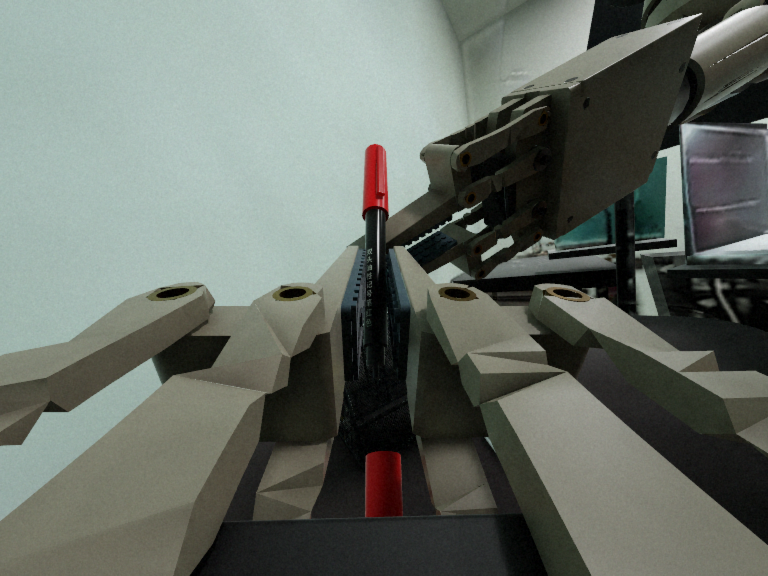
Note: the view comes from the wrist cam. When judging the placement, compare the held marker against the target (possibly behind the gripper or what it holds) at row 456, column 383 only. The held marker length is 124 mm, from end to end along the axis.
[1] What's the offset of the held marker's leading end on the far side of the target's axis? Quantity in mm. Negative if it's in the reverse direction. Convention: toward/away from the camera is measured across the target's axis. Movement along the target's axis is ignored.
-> 1.9
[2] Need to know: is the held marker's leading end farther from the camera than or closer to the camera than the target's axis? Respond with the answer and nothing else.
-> Farther
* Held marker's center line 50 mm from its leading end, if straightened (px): (376, 286)
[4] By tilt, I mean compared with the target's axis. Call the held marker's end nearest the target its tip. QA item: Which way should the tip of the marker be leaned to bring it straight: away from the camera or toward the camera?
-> The tip should be leaned 22° toward the camera.
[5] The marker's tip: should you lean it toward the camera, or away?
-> toward
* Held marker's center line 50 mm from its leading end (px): (375, 259)
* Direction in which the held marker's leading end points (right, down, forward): [0.02, 0.89, -0.46]
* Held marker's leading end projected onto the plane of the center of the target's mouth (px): (375, 458)
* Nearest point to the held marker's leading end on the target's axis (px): (381, 376)
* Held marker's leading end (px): (375, 379)
